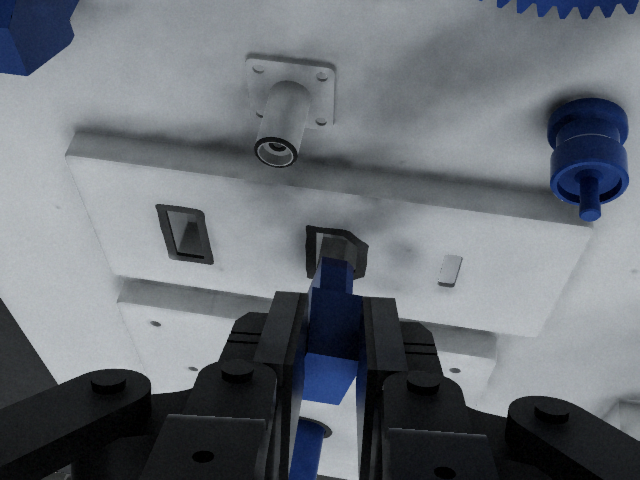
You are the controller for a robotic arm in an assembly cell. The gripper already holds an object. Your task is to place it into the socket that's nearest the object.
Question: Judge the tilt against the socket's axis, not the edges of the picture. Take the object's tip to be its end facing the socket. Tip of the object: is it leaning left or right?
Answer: Left.
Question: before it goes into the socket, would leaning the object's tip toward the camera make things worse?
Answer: no
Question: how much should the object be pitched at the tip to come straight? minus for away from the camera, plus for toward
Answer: +4°
